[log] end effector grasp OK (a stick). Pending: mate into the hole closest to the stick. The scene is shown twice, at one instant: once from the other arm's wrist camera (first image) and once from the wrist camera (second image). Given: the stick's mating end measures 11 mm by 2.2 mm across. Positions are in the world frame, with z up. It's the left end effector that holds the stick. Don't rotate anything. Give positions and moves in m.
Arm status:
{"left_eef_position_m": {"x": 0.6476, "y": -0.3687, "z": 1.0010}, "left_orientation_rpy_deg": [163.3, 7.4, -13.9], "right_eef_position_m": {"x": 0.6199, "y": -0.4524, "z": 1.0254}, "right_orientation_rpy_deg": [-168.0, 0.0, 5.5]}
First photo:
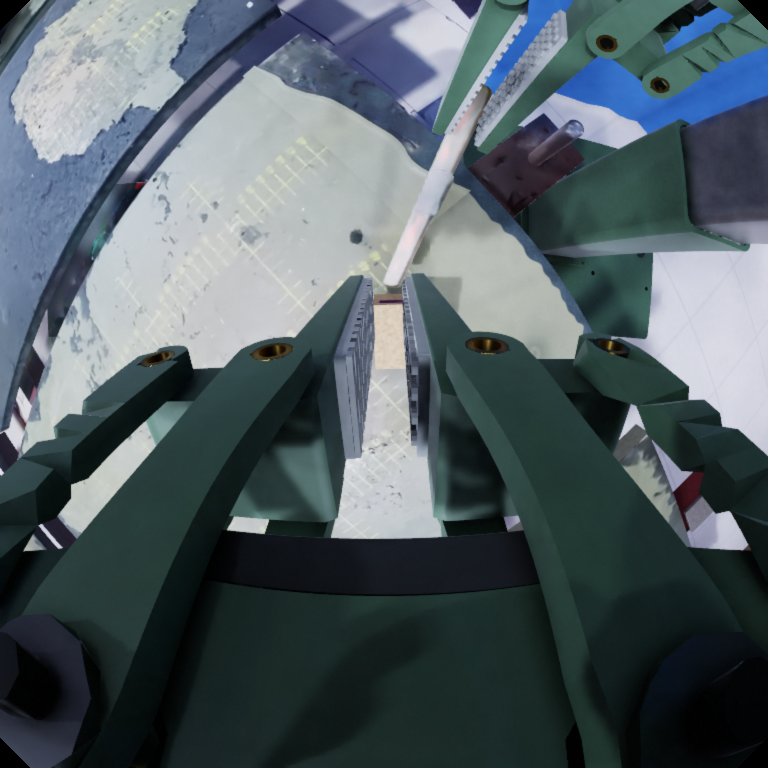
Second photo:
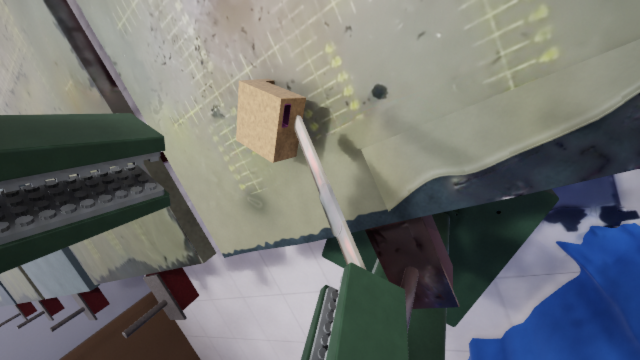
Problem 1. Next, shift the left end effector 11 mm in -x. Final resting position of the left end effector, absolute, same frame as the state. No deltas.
{"x": 0.6366, "y": -0.3687, "z": 1.0010}
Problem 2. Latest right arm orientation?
[-168.0, 0.0, 5.5]
